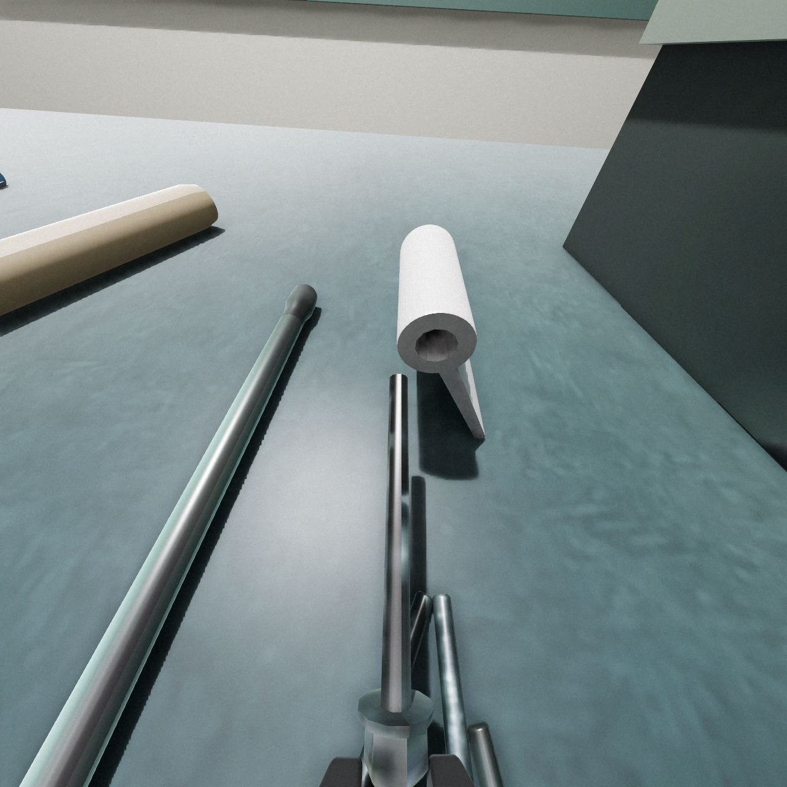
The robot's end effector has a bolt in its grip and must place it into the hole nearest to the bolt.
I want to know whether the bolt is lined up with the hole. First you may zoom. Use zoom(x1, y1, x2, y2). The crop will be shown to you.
zoom(300, 300, 510, 510)
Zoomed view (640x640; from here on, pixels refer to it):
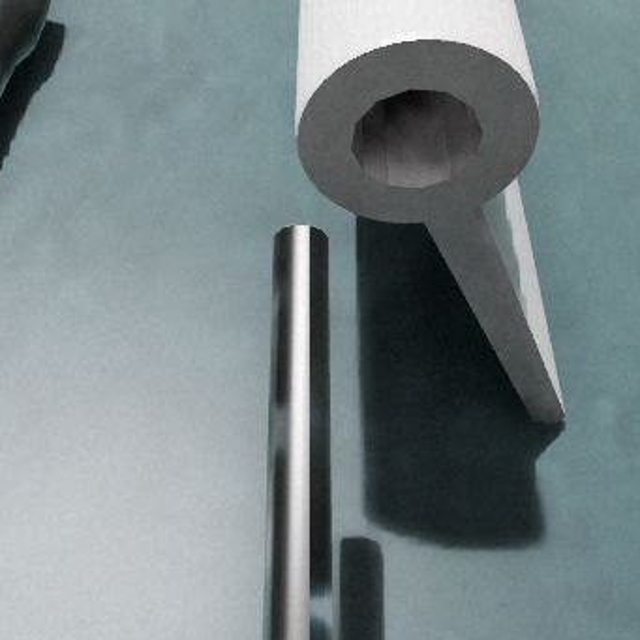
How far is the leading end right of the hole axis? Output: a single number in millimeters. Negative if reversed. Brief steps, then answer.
Leading end at (300, 234), hole at (416, 141)
Gap along the axis ≈ 4.1 mm
Pushed straight in, it lands at (301, 197)
Its miss has a component of 115.9 px left
Scale that way ≈ 12.88 px/mm
Offset = 115.9 / 12.88 = 9.0 mm
=> -9.0
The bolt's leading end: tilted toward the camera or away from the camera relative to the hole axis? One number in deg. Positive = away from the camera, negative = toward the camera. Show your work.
If it were straight, the bolt would be seen about 48° from end-on
It's seen about 58° from end-on
Its rear end leans 58 - 48 = 10° away from the camera, so its leading end points toward the camera
=> -10
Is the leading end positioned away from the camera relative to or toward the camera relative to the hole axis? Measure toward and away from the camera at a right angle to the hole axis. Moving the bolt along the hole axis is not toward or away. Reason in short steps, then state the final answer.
Leading end at (300, 234), hole at (416, 141)
Gap along the axis ≈ 4.1 mm
Pushed straight in, it lands at (301, 197)
Its miss has a component of 50.6 px away from the camera
Scale that way ≈ 9.43 px/mm
Offset = 50.6 / 9.43 = 5.4 mm
=> Away
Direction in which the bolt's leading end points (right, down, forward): [0.02, -0.87, 0.48]
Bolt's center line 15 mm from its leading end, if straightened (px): (295, 401)
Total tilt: 10°
